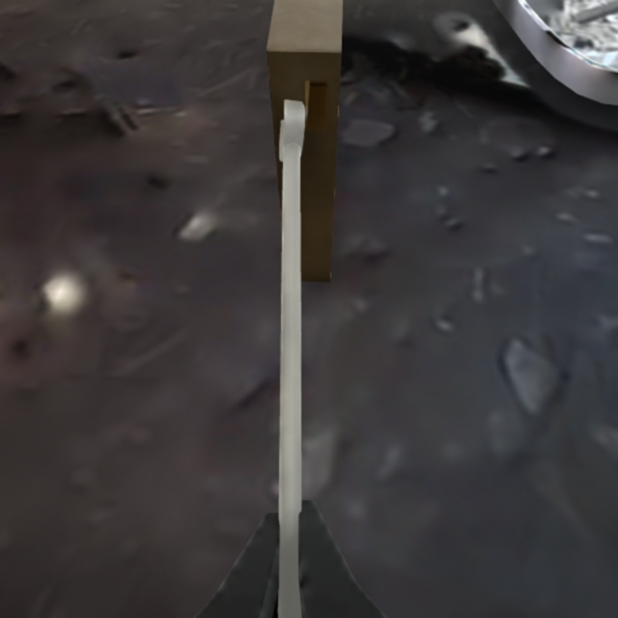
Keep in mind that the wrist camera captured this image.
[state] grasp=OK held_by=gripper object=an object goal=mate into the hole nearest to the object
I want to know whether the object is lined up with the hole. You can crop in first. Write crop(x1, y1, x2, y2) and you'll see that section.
crop(100, 40, 380, 320)
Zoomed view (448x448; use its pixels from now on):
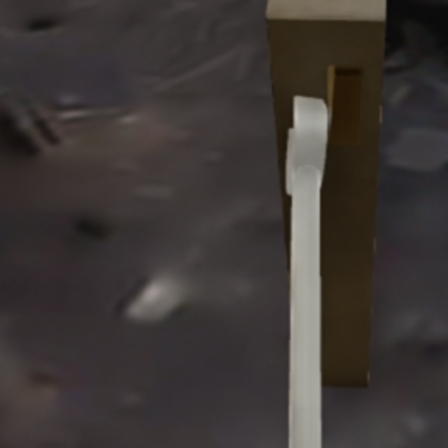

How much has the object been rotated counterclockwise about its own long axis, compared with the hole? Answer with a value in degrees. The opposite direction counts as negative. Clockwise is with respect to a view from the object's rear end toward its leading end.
-11

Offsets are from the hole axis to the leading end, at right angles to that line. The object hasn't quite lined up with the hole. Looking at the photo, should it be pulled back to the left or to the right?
It should be pulled back to the right.

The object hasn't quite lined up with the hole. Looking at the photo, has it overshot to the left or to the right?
It has overshot to the left.

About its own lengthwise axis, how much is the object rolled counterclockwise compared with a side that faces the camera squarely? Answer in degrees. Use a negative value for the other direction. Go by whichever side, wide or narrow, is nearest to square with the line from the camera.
-8

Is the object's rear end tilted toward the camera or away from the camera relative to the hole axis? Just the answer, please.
away

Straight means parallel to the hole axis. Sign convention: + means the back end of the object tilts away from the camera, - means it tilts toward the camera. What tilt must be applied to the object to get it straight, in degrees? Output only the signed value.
-10

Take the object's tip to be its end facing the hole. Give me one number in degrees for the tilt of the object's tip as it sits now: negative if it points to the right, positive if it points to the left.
+4°

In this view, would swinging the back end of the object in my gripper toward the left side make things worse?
No

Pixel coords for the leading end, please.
[305, 114]

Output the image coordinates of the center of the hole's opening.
[344, 107]

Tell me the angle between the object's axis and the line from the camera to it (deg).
47°

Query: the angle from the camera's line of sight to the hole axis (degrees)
36°

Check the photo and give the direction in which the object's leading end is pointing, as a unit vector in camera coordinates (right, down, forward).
[-0.01, -0.93, 0.37]

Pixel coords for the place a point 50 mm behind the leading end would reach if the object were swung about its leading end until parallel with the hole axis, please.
[281, 342]

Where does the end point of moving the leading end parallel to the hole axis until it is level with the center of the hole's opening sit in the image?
[307, 102]
